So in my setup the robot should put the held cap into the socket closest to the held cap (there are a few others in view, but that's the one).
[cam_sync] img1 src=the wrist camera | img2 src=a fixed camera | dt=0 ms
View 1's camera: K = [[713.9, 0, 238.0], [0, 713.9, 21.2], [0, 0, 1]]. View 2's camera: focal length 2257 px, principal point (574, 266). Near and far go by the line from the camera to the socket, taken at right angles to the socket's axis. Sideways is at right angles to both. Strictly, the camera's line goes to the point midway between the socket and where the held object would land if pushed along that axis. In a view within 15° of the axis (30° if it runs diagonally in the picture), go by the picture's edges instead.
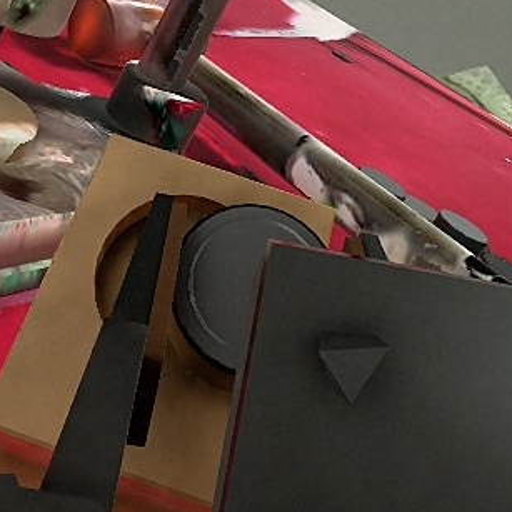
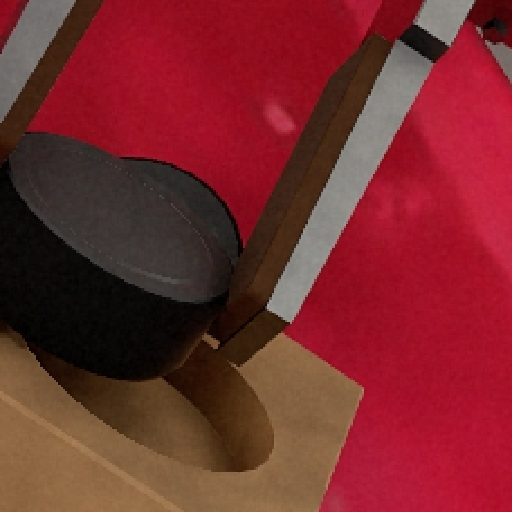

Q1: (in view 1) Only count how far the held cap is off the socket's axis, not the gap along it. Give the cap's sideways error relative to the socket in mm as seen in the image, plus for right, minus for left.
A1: +14 mm

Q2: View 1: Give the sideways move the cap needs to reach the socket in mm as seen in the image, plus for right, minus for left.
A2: -14 mm

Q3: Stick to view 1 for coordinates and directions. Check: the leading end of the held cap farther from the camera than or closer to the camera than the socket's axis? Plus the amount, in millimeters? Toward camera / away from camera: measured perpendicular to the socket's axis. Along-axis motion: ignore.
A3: 1 mm closer

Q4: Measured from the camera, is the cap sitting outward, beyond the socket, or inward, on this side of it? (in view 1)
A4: Inward
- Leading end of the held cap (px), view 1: (244, 307)
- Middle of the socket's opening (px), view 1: (184, 277)
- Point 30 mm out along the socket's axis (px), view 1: (203, 220)
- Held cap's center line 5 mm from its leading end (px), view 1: (249, 299)
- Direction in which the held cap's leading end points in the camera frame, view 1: [-0.16, 0.64, 0.75]
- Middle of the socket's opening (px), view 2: (147, 370)
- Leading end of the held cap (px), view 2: (65, 296)
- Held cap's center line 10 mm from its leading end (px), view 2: (106, 237)
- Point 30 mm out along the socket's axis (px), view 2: (274, 192)
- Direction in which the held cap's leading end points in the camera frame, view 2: [-0.59, 0.75, 0.29]
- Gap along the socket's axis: 1 mm
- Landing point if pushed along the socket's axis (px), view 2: (60, 303)
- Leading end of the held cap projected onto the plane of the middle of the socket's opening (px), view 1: (243, 309)

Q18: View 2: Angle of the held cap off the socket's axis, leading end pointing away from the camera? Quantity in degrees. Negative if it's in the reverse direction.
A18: 1
